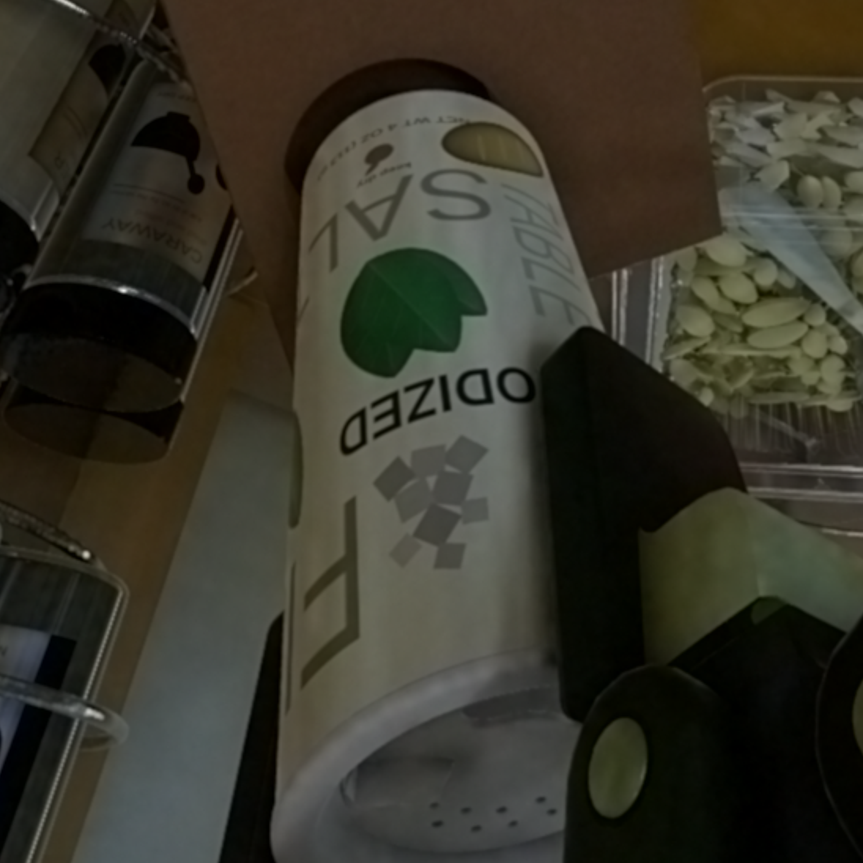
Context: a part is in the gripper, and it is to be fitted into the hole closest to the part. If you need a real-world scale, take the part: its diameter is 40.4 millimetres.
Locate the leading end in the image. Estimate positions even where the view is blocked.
x=427, y=190
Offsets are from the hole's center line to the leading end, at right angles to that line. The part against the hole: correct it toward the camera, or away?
toward the camera
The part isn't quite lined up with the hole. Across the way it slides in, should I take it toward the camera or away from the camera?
toward
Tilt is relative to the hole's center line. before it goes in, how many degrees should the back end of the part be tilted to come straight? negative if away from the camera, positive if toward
+8°
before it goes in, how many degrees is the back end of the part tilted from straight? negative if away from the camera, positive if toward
-8°
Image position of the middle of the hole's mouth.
x=405, y=171
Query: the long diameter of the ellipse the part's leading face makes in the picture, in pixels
240
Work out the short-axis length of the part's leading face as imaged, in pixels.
195
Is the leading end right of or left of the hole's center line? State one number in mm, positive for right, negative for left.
+2
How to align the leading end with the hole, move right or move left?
Left
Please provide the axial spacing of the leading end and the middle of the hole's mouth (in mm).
8
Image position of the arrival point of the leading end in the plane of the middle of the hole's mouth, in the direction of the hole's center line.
x=418, y=171
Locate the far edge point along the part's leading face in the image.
x=465, y=274
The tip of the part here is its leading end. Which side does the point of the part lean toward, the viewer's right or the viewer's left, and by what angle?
The viewer's right, 9°
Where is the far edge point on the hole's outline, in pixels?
x=446, y=265
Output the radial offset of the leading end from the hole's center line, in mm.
2
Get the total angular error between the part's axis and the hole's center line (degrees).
12
